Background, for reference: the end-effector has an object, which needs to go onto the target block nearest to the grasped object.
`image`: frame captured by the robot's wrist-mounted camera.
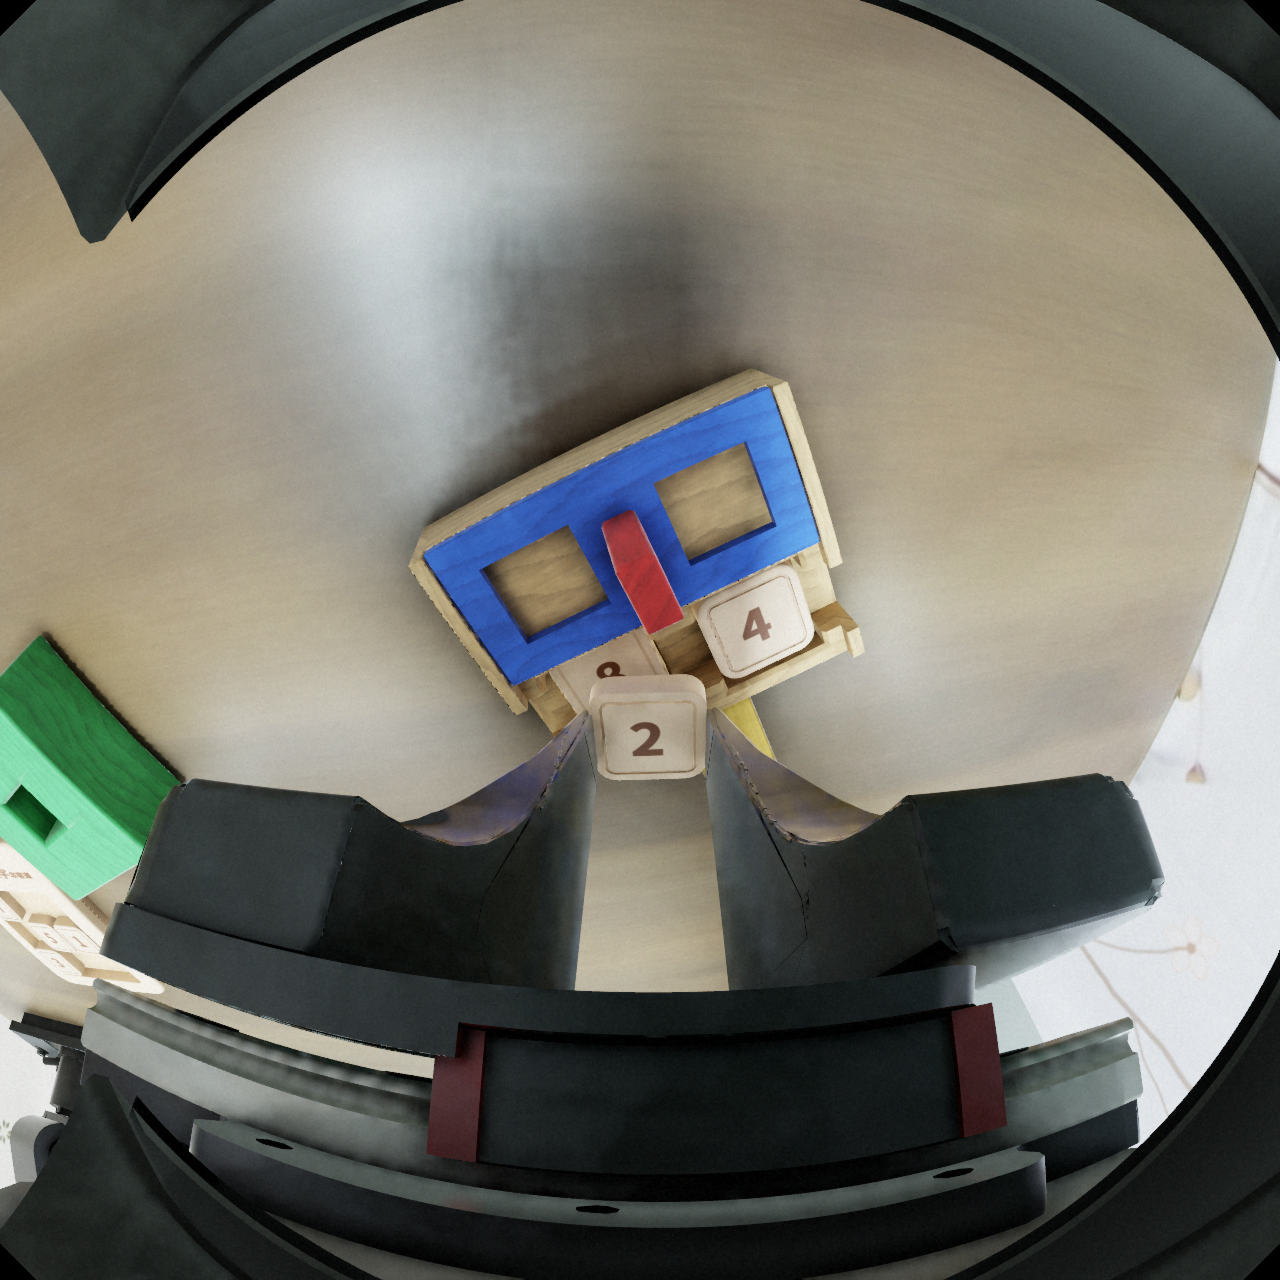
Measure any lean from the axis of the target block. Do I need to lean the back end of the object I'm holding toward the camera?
No.
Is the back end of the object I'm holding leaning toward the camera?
Yes.
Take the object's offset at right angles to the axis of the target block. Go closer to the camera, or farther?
Closer.
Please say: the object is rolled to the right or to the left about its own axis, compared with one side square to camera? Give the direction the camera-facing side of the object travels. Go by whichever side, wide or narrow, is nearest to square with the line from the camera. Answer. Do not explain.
left
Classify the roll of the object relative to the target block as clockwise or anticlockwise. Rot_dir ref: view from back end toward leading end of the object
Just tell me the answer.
clockwise
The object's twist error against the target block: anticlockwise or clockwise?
The twist error is clockwise.
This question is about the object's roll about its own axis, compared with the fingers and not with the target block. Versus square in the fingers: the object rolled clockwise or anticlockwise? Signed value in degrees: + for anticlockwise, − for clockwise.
1
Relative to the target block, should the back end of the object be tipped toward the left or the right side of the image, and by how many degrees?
Toward the right side, 10 degrees
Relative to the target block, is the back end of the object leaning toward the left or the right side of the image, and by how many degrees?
Toward the left side, 10 degrees
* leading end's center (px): [649, 720]
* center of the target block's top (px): [611, 677]
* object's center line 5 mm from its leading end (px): [649, 732]
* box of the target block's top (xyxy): [539, 614, 677, 732]
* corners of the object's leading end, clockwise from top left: [588, 676], [705, 672], [704, 759], [599, 762]
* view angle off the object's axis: 38°
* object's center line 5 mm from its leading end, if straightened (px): [653, 732]
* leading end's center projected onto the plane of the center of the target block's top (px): [638, 683]
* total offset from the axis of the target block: 8.1 mm
